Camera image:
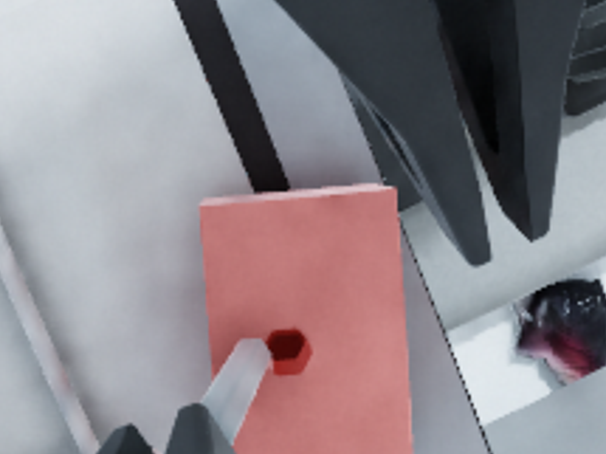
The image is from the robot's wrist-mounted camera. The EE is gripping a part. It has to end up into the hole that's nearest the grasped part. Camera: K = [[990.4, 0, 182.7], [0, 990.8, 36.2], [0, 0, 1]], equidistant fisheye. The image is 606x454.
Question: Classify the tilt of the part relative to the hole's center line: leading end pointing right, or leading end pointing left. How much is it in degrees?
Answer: 7° right
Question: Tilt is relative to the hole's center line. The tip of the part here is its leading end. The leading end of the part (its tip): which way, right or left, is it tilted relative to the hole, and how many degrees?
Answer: Right, 7°
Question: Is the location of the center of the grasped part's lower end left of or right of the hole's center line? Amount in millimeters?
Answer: 8.0 mm left
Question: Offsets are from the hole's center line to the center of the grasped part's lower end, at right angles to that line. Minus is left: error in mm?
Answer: -8.0 mm
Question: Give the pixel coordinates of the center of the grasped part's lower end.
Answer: (251, 355)
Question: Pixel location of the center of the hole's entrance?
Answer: (286, 352)
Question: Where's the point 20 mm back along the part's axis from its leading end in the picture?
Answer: (240, 376)
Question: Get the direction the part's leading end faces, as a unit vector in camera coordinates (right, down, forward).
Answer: [0.18, 0.10, 0.98]
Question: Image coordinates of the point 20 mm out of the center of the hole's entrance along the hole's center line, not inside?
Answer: (291, 371)
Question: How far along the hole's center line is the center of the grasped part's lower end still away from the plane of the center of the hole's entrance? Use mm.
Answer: Hard to tell from nearly end-on: about 0 to 9 mm. A side view would help.
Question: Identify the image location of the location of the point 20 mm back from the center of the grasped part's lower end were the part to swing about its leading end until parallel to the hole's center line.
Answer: (253, 375)
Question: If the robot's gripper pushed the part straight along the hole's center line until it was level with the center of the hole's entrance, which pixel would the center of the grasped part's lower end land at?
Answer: (251, 351)
